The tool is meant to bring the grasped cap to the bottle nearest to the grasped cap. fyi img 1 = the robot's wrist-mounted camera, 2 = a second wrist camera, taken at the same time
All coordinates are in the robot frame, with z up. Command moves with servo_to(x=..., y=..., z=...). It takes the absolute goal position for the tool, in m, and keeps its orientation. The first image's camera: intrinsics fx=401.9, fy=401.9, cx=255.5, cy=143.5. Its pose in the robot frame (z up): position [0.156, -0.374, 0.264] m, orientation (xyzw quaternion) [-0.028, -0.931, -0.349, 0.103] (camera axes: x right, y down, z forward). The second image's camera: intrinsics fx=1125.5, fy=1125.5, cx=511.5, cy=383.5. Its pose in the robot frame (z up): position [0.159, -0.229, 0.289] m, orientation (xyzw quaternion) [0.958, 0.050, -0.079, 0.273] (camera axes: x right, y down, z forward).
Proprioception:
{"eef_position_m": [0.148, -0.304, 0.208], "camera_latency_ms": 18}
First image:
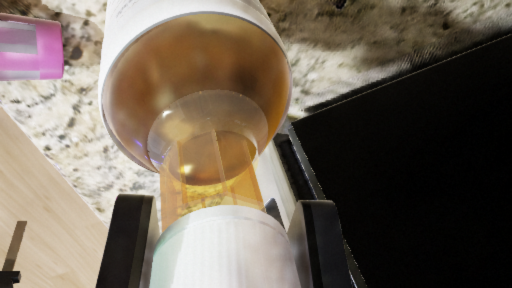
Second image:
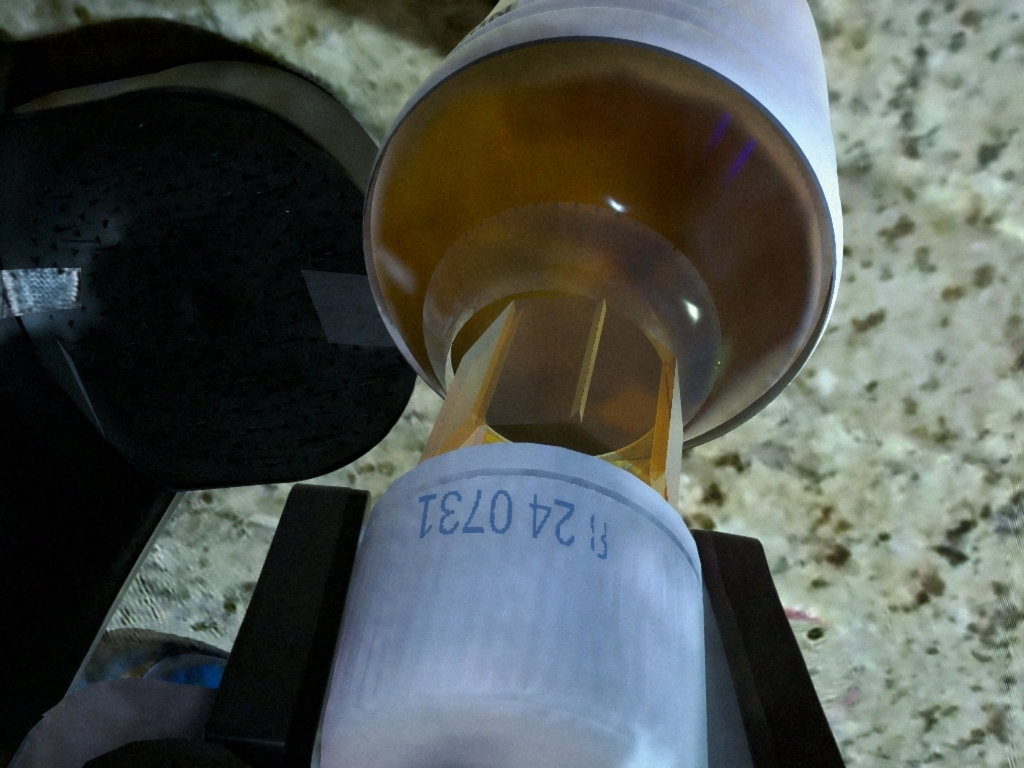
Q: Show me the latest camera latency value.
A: 18 ms
